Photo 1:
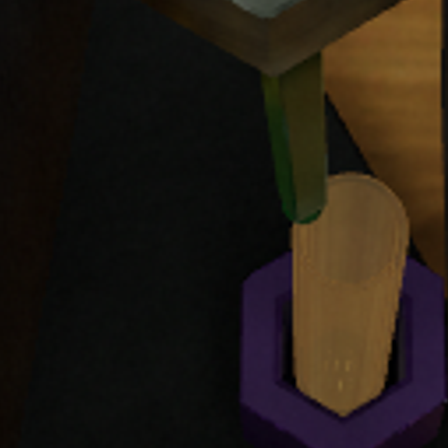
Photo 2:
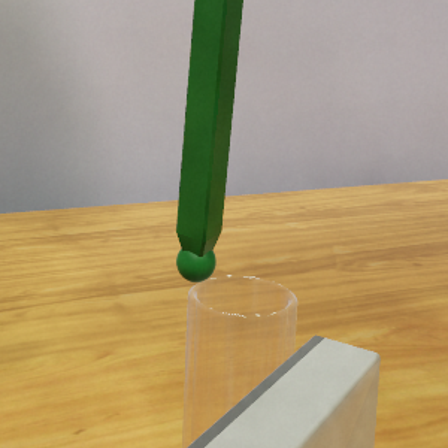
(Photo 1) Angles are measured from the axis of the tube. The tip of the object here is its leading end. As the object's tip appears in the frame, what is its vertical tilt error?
Tip tilted up
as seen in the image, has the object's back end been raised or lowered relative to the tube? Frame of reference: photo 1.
it's been lowered.
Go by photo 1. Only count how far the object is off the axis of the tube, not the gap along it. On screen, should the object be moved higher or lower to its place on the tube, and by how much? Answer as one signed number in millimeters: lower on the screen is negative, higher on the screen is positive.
-2 mm
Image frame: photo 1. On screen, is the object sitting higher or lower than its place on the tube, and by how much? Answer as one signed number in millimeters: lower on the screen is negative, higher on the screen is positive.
+2 mm
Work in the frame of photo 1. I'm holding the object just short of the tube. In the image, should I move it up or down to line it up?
down
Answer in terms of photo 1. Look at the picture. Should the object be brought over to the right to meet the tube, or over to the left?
right
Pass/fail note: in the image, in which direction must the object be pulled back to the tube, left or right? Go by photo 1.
Right
